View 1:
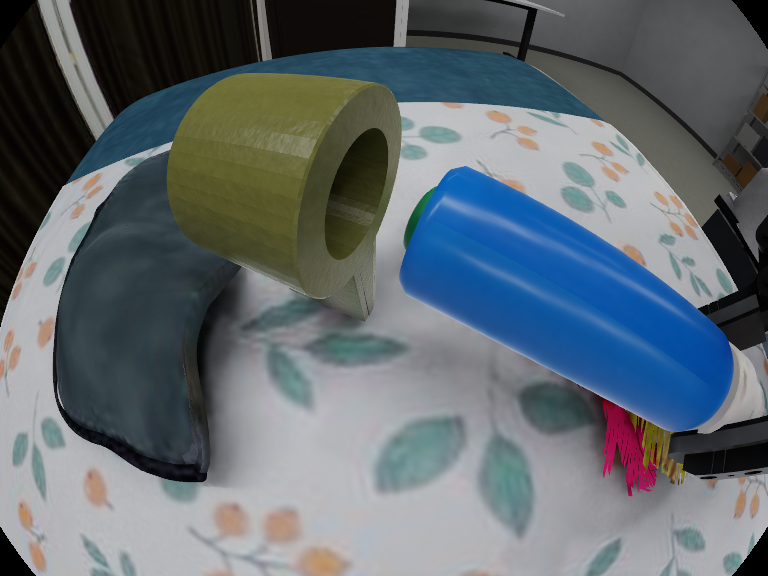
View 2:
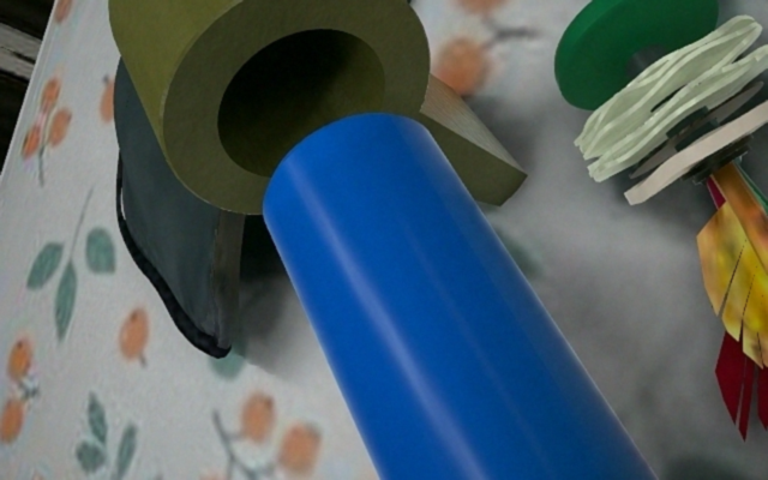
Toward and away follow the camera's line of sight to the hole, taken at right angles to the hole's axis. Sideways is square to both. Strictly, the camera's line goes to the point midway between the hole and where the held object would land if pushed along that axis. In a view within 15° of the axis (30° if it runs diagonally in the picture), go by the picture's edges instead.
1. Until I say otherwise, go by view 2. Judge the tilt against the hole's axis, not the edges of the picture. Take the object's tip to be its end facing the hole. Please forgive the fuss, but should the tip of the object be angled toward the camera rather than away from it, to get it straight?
No
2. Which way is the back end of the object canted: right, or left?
It's canted left.
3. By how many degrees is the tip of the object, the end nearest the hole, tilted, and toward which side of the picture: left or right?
3° to the right
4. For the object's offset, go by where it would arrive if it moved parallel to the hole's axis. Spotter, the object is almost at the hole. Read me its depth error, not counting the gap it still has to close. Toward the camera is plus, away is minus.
-2.4 mm
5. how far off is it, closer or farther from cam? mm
farther, 2.4 mm
